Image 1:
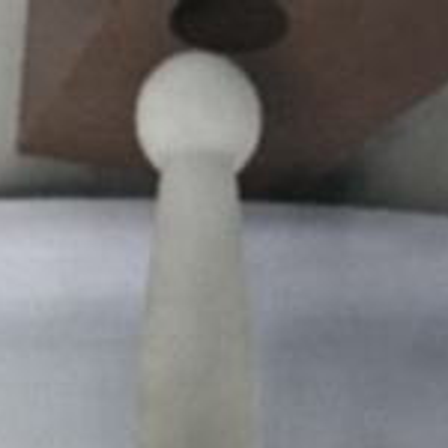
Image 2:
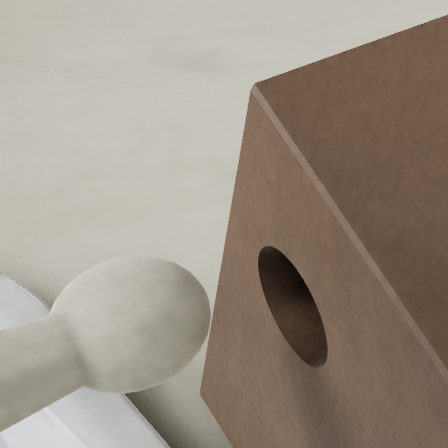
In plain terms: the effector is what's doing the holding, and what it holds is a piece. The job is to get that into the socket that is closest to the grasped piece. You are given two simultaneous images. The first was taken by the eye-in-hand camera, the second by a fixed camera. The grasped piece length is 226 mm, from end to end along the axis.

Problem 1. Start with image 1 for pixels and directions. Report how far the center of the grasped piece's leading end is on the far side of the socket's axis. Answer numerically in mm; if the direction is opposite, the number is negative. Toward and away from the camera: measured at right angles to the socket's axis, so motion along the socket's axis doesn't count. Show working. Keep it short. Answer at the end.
Image 1: leading end at [198, 58], socket at [229, 23]
Image 2: leading end at [203, 292], socket at [292, 307]
Let g be the gap along the axis, d the offset away from image 1's camera, and s the offset to the right in image 1
s ≈ -3.8 mm
In image 1 it looks 4.8 mm out along the axis: 0.81 g + 0.59 d + 0.01 s = 4.8
In image 2 it looks -5.6 mm across the axis (down is positive): 0.76 d + 0.65 s = -5.6
Solving: g = 9.0 mm, d = -4.1 mm
Answer: -4.1
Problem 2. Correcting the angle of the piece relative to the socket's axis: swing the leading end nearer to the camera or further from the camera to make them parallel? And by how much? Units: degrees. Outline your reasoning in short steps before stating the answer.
Leading end at [198, 58]
30 mm back along its center line: [198, 261]
If it were straight, that would be at [195, 261]
The difference has a component of 0.1 px further from the camera
At about 3.27 px/mm, that's 0.1 / 3.27 = 0.0 mm
Its back end leans asin(0.0 / 30) = 0° that way
Answer: 0°
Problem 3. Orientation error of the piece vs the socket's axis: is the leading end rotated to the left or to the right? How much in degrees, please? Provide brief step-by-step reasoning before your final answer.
Leading end at [198, 58]
30 mm back along its center line: [198, 261]
If it were straight, that would be at [195, 261]
The difference has a component of 2.4 px to the right
At about 8.52 px/mm, that's 2.4 / 8.52 = 0.3 mm
Its back end leans asin(0.3 / 30) = 1° that way, so its leading end points to the left
Answer: left, 1°
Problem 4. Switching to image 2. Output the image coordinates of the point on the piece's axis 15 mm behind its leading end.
[83, 343]
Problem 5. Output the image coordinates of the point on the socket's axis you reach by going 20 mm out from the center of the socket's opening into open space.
[136, 374]
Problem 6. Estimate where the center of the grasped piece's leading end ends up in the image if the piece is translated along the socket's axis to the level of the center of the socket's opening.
[272, 264]
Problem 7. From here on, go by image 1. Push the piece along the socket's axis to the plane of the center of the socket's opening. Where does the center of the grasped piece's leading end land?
[199, 5]
